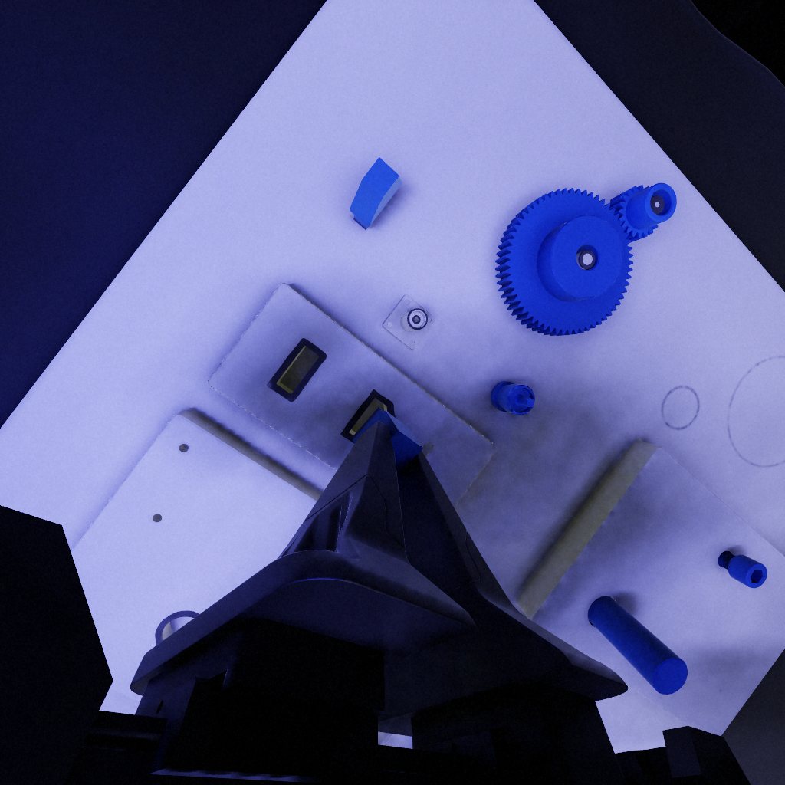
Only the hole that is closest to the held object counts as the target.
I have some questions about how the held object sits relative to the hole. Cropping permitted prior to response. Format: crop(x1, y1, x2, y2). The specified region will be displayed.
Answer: crop(330, 380, 430, 480)
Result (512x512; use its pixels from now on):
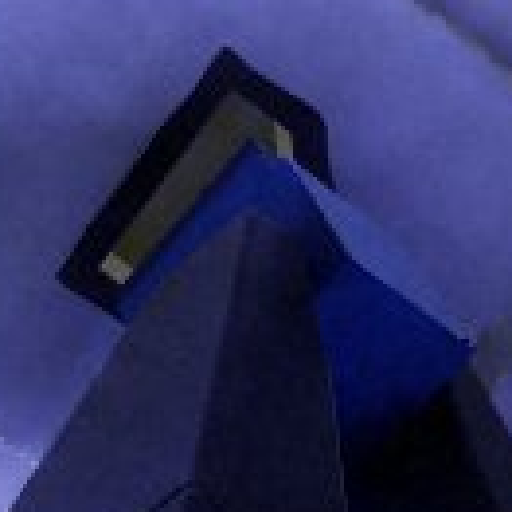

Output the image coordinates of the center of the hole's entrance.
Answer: [212, 213]

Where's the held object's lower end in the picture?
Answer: [218, 241]

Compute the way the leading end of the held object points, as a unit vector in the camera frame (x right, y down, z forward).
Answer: [-0.28, -0.35, 0.89]

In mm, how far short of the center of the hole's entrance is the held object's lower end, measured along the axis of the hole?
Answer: Unclear when looking along the axis: probably 0 to 15 mm. A look from the side would settle it.

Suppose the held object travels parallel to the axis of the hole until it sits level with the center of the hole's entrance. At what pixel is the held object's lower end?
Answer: [207, 220]

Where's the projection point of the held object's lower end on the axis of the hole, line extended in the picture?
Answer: [223, 234]
